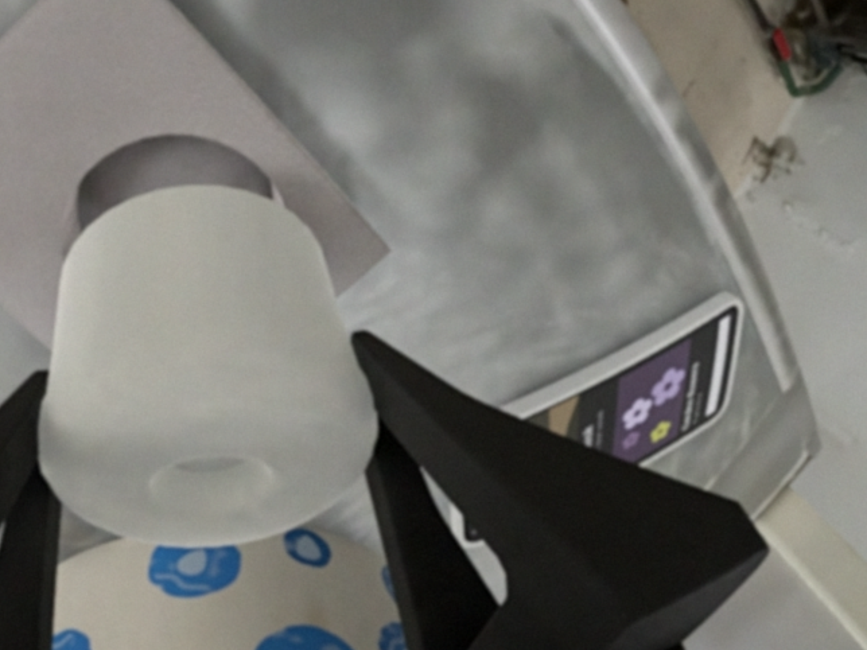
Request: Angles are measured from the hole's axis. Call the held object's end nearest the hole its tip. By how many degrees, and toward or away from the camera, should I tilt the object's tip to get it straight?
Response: 15.4 degrees, away from the camera.
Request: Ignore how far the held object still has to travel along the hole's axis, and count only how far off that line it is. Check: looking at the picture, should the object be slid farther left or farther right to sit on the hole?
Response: Farther left
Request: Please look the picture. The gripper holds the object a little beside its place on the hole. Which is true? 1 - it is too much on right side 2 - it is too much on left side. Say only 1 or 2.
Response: 1
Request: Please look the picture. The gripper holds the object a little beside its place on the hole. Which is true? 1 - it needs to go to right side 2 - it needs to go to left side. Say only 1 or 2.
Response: 2
